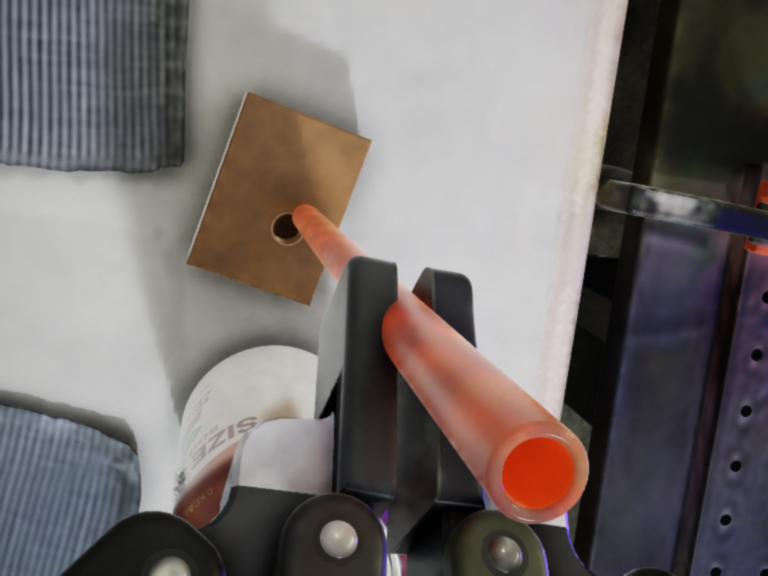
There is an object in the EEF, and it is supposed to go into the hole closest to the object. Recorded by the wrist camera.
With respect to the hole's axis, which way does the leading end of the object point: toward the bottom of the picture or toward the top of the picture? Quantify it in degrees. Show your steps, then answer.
Leading end at (305, 217)
50 mm back along its center line: (320, 234)
If it were straight, that would be at (322, 238)
The difference has a component of 4.6 px toward the top of the picture
At about 3.66 px/mm, that's 4.6 / 3.66 = 1.3 mm
Its rear end leans asin(1.3 / 50) = 1° that way, so its leading end points toward the bottom of the picture
Answer: 1° down
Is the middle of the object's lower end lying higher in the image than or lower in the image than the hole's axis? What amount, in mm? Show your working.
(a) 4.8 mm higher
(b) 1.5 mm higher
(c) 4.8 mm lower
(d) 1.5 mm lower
Leading end at (305, 217), hole at (288, 229)
Gap along the axis ≈ 8.8 mm
Pushed straight in, it lands at (302, 214)
Its miss has a component of 14.4 px toward the top of the picture
Scale that way ≈ 2.98 px/mm
Offset = 14.4 / 2.98 = 4.8 mm
Answer: a
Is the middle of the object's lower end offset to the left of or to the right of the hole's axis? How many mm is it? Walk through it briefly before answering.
Leading end at (305, 217), hole at (288, 229)
Gap along the axis ≈ 8.8 mm
Pushed straight in, it lands at (302, 214)
Its miss has a component of 15.1 px to the right
Scale that way ≈ 3.0 px/mm
Offset = 15.1 / 3.0 = 5.0 mm
Answer: 5.0 mm right
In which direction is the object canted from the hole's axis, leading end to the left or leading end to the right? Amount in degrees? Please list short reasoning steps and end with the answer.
Leading end at (305, 217)
50 mm back along its center line: (320, 234)
If it were straight, that would be at (322, 238)
The difference has a component of 2.0 px to the left
At about 3.68 px/mm, that's 2.0 / 3.68 = 0.5 mm
Its rear end leans asin(0.5 / 50) = 1° that way, so its leading end points to the right
Answer: 1° right
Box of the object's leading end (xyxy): [292, 204, 318, 230]
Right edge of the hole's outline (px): (303, 228)
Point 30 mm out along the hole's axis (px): (295, 241)
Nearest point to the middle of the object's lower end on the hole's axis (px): (290, 232)
